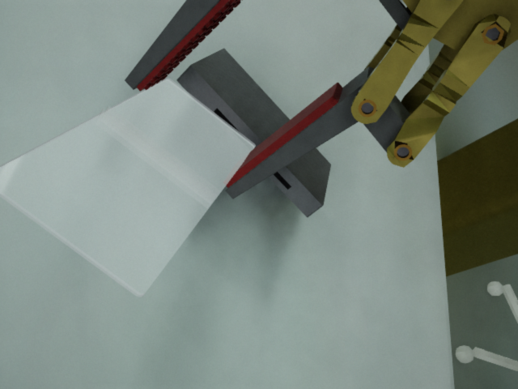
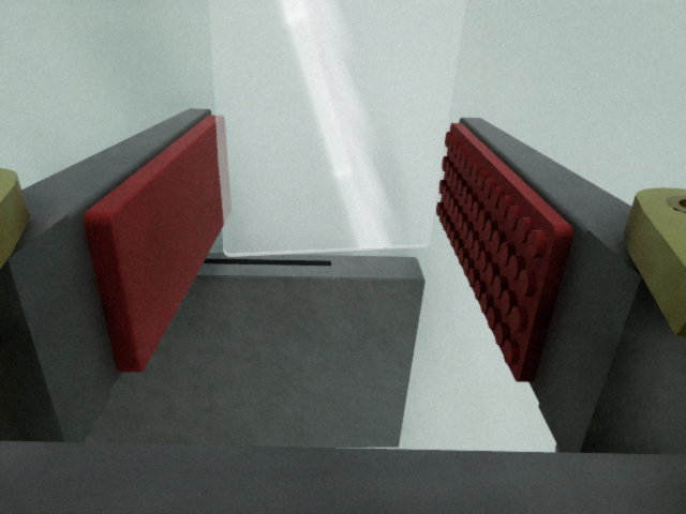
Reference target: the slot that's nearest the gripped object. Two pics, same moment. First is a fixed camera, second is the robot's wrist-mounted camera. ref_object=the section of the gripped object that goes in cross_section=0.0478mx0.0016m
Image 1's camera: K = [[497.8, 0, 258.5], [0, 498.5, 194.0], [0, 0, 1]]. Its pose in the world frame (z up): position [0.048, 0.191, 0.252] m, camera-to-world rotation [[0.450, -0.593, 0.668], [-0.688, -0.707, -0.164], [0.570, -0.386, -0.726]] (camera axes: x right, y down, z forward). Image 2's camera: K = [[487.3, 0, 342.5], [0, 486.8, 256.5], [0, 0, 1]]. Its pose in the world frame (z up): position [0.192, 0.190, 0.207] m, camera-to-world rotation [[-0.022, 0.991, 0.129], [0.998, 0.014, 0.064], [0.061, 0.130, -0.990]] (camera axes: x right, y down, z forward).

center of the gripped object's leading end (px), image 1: (211, 112)
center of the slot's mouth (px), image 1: (253, 149)
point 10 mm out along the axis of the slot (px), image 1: (248, 156)
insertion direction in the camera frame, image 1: [0.19, -0.39, 0.90]
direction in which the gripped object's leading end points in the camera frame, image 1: [0.24, -0.42, 0.88]
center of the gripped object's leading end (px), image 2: (331, 250)
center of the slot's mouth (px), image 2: (223, 261)
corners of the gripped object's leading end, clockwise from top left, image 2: (223, 253), (428, 244), (430, 247), (223, 257)
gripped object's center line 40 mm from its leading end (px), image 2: (341, 62)
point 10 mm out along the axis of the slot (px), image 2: (220, 221)
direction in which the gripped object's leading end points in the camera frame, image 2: [-0.06, 0.89, 0.45]
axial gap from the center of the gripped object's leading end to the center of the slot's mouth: 3 mm
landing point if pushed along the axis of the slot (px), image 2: (331, 261)
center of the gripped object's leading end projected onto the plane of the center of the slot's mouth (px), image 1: (213, 111)
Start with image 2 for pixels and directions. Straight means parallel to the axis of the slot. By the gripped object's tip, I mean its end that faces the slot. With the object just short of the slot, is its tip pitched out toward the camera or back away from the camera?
Out toward the camera
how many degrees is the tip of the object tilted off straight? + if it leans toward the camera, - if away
+3°
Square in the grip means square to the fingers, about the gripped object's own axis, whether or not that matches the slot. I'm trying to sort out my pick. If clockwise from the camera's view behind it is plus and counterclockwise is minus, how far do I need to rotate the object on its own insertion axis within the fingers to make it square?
13°
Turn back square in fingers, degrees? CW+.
+13°
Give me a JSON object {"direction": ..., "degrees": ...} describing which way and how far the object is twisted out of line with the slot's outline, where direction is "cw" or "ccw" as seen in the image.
{"direction": "ccw", "degrees": 10}
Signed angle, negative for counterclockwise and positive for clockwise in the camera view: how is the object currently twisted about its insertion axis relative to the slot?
-10°
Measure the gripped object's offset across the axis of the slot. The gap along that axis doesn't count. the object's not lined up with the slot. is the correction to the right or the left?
to the left
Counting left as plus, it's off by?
-24 mm
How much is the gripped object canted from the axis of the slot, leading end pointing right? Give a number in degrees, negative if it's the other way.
-1
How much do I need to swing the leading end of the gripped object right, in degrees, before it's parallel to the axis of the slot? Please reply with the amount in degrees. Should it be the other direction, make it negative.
1
